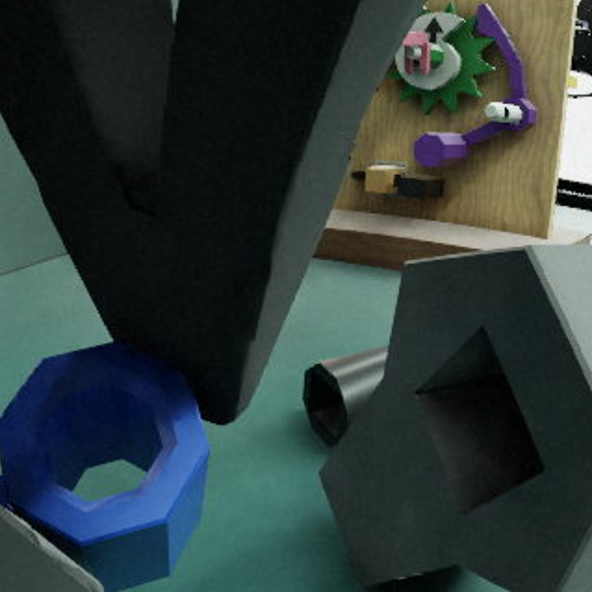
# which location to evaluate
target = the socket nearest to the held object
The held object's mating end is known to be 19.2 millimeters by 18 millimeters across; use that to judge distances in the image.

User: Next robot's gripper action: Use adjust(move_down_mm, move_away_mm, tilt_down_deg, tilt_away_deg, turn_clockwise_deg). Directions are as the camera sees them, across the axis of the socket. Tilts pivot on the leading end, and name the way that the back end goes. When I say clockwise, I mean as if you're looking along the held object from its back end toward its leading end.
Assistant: adjust(4.7, 2.6, 1, -3, 5)

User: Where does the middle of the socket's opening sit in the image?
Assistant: [472, 427]

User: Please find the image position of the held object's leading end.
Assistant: [194, 454]

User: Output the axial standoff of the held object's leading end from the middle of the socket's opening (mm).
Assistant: 35.0

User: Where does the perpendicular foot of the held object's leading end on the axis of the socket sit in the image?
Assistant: [201, 500]

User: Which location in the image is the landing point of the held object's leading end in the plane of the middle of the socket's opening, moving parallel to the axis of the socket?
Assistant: [475, 387]

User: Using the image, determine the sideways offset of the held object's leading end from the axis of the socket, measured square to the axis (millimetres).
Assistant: 5.4
